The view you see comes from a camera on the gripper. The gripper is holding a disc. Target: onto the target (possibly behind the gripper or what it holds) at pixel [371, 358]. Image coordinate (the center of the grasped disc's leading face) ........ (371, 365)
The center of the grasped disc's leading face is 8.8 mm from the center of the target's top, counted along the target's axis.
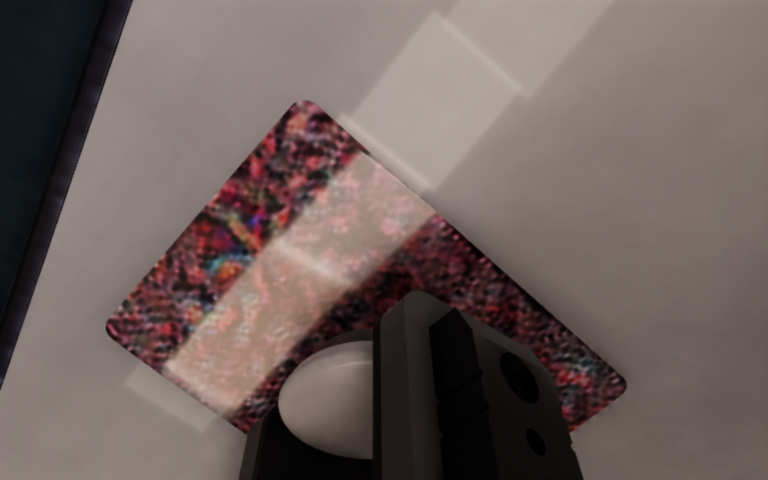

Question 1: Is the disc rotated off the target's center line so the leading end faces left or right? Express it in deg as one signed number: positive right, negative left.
-0.9
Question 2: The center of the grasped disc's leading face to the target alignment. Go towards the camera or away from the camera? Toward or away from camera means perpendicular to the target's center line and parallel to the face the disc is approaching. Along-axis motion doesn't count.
away
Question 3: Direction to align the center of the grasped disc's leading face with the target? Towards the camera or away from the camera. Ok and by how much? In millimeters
away, 4 mm
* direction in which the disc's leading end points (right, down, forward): [0.00, -0.65, 0.76]
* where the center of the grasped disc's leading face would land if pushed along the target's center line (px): (372, 339)
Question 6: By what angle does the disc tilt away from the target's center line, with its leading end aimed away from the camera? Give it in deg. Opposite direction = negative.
-22.0
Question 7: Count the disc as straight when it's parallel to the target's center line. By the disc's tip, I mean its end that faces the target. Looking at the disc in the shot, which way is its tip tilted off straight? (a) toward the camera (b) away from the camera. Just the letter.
a
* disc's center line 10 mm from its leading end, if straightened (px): (370, 402)
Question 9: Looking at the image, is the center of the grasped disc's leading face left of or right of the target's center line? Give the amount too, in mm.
0 mm
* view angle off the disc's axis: 54.0°
